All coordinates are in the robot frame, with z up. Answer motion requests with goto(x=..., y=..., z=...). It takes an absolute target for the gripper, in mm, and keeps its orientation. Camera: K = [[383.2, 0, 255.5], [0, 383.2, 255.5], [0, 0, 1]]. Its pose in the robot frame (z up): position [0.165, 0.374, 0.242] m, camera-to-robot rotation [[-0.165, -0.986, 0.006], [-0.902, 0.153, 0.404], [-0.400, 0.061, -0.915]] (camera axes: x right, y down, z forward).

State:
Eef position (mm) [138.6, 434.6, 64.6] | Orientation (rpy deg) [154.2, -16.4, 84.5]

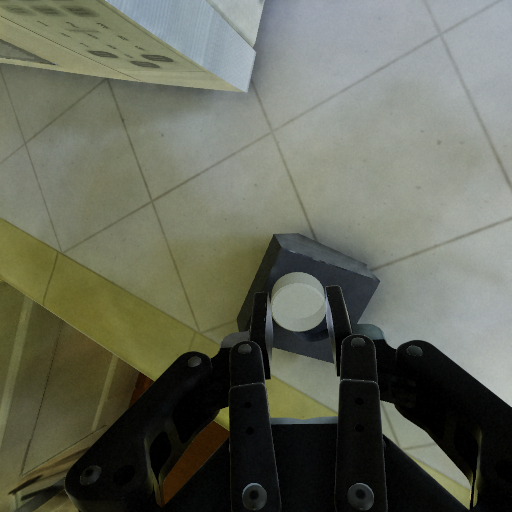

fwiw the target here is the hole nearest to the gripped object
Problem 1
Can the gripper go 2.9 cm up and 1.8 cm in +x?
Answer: goto(x=156.6, y=434.6, z=93.6)
